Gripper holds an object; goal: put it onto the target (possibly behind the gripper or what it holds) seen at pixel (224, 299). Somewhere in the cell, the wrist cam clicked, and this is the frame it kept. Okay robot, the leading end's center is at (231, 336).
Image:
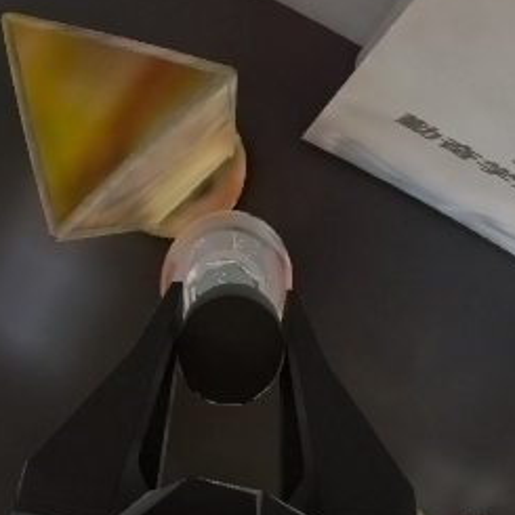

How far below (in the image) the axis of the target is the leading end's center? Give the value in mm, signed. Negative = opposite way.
6.9

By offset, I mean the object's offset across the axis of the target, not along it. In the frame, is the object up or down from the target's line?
It's down from the line in the frame.

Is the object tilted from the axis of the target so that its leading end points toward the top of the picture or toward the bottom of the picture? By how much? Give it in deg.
5° up

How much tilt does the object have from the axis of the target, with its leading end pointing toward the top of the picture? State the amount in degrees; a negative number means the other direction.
5
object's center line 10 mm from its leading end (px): (230, 347)
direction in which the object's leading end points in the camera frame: [0.03, -0.11, 0.99]
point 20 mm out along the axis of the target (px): (222, 308)

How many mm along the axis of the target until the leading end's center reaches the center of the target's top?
Unclear from nearly end-on: about 23 to 42 mm. A side view would help.
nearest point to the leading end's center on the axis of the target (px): (222, 313)
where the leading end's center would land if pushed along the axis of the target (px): (231, 318)
